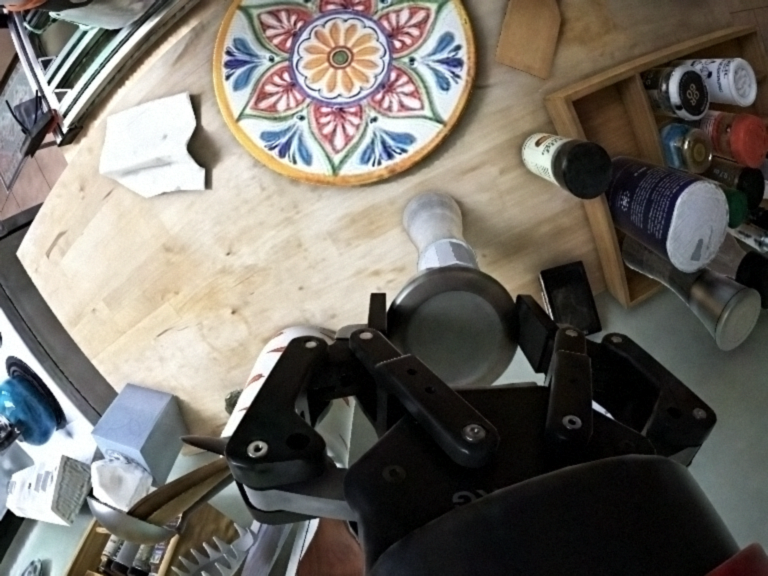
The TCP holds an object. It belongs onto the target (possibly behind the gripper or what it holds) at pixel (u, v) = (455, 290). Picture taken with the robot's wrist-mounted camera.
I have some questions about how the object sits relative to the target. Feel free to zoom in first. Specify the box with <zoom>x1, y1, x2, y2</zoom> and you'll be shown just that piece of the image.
<zoom>290, 230, 530, 470</zoom>
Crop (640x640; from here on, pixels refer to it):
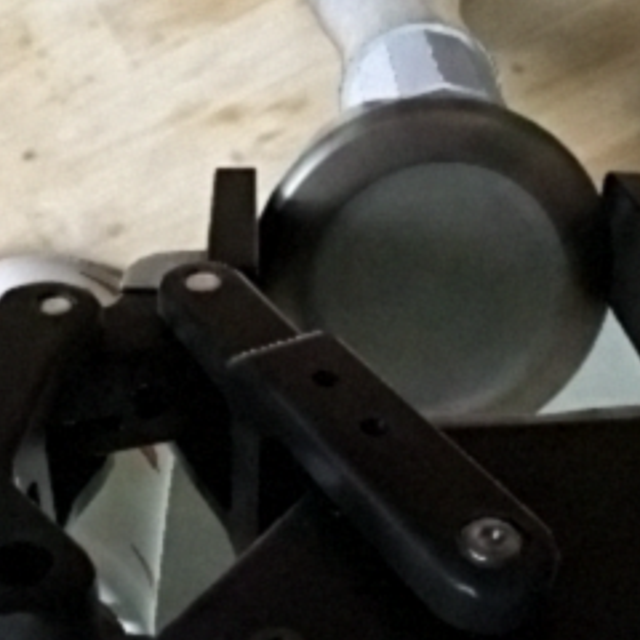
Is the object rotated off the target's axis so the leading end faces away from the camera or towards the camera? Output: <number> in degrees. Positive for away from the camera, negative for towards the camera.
14
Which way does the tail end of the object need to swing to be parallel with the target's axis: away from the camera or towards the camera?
Away
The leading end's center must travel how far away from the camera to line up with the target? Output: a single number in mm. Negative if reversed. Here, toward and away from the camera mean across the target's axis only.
5.6
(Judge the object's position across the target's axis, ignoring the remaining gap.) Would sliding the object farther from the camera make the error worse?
No
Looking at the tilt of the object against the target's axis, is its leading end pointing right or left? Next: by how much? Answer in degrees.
Left, 5 deg
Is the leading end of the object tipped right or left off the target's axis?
Left
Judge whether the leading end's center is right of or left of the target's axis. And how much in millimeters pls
Left, 14.1 mm
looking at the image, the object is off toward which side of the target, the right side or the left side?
the left side
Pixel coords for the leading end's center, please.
[391, 200]
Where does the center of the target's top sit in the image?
[440, 160]
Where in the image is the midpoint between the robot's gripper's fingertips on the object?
[424, 206]
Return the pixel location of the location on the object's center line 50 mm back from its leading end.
[426, 267]
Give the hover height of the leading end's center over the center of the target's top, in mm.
22.7 mm
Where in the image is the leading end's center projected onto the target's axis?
[454, 204]
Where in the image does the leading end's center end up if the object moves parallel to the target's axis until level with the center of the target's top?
[382, 155]
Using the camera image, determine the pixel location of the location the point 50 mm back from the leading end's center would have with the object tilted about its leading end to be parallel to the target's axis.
[416, 331]
